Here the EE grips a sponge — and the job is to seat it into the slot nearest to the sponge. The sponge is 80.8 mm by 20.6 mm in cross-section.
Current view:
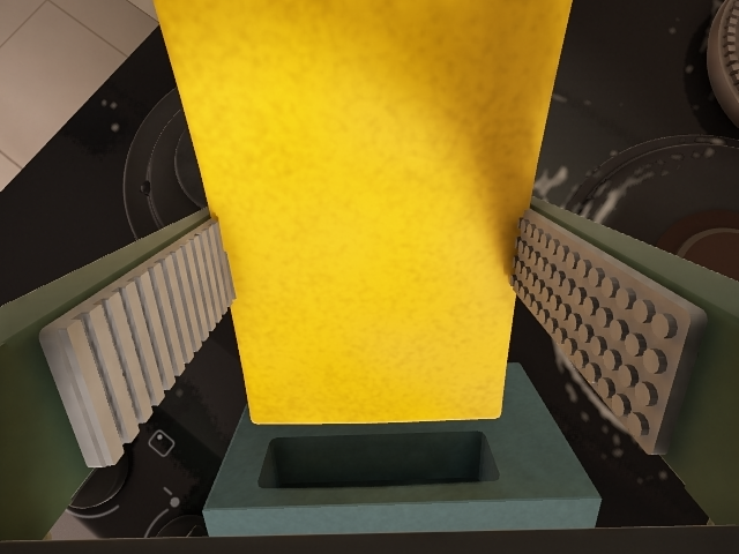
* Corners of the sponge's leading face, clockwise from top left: x=264, y=384, x=486, y=378, x=501, y=422, x=250, y=428
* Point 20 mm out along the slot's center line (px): x=376, y=415
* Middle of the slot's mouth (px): x=377, y=458
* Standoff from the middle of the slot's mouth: 27.4 mm
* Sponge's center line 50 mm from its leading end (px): x=371, y=271
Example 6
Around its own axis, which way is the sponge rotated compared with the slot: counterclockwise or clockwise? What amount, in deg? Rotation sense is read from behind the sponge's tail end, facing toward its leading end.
0 degrees
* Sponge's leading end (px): x=375, y=402
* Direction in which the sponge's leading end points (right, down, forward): [0.03, 0.88, 0.47]
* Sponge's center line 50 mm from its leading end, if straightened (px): x=369, y=264
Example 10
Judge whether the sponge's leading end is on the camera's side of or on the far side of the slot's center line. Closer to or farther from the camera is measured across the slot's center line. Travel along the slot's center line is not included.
Camera's side
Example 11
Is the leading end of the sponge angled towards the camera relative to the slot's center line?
No
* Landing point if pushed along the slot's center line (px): x=377, y=462
